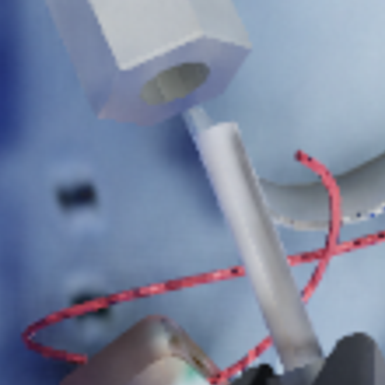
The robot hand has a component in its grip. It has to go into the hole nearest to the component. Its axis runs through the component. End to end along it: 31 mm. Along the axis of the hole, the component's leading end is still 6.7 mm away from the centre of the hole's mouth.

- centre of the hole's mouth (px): (174, 83)
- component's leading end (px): (214, 129)
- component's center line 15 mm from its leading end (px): (264, 260)
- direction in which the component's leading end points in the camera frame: [-0.36, -0.93, -0.02]
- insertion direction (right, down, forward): [-0.40, -0.89, 0.21]
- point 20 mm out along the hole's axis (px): (247, 244)
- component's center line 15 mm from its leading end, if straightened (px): (269, 252)
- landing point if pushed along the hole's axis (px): (191, 77)
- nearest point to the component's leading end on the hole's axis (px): (198, 136)
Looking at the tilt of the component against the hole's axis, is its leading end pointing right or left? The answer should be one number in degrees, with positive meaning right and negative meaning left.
3
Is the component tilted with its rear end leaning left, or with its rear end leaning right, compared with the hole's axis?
left
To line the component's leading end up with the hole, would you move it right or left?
left
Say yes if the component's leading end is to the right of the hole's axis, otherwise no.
yes
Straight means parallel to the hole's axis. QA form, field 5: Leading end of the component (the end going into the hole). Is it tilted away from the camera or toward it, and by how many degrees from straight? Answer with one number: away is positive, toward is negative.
-13°
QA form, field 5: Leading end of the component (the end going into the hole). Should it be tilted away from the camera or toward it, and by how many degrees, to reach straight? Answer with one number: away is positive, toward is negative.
13°
